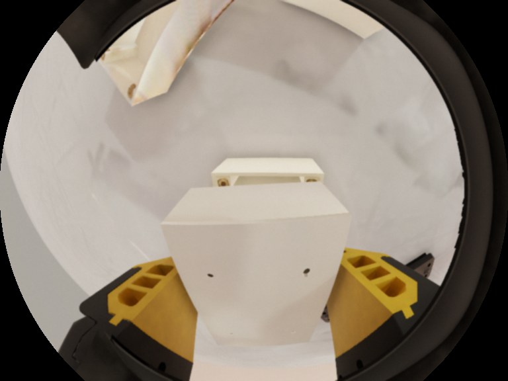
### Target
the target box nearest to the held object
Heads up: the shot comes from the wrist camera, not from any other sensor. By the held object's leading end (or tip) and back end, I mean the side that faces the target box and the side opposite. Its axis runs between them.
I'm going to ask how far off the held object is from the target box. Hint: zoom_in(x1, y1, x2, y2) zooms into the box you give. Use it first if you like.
zoom_in(160, 120, 380, 340)
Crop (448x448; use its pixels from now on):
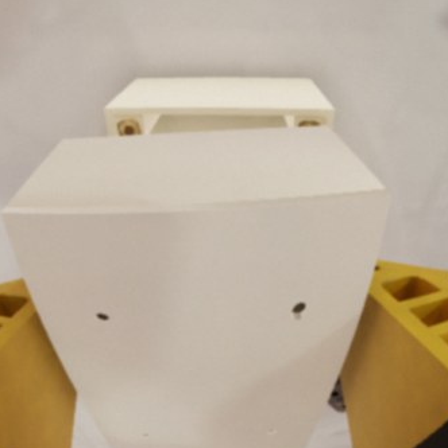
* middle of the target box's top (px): (218, 252)
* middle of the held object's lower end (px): (203, 298)
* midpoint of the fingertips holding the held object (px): (202, 280)
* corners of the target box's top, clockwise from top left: (102, 107), (335, 108), (291, 335), (146, 328)
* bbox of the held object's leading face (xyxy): [62, 125, 327, 385]
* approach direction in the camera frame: [0.12, -0.44, 0.89]
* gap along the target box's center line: 21.9 mm
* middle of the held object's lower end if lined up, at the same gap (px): (214, 298)
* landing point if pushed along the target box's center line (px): (209, 251)
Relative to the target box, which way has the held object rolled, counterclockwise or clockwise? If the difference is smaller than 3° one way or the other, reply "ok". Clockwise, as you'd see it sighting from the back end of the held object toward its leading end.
ok
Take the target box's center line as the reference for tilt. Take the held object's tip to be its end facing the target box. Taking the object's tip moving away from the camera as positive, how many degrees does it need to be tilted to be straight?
-7°
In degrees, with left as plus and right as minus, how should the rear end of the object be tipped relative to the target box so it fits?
+6°
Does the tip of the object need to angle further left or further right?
Further right
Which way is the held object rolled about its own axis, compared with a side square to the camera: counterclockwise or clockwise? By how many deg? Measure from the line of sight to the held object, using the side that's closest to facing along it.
1° counterclockwise
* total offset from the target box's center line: 3.3 mm
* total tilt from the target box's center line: 9°
